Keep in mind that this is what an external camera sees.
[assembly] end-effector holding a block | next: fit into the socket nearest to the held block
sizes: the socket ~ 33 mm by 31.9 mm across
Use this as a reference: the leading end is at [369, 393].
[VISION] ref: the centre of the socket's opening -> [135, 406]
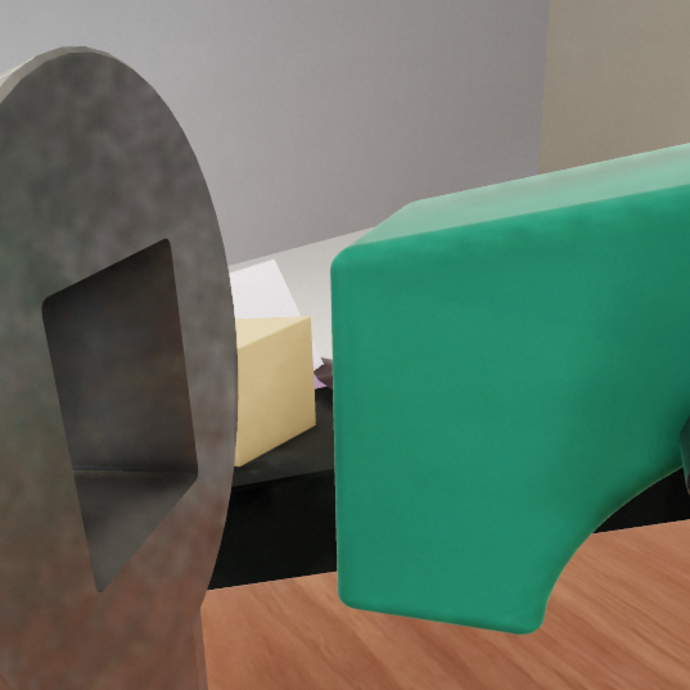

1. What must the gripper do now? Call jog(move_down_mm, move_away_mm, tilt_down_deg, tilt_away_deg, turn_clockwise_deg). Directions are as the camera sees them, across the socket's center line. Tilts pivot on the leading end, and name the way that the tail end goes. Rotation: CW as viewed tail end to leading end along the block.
jog(0.1, 0.1, -1, 1, -2)
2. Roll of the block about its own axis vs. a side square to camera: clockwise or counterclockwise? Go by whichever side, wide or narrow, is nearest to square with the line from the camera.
counterclockwise
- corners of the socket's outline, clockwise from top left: [39, 301], [169, 235], [199, 476], [97, 597]
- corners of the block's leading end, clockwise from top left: [325, 253], [399, 202], [396, 481], [334, 612]
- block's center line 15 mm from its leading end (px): [620, 383]
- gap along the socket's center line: 21.9 mm
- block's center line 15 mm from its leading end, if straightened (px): [620, 380]
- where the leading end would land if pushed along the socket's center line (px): [135, 405]
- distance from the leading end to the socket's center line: 0.2 mm
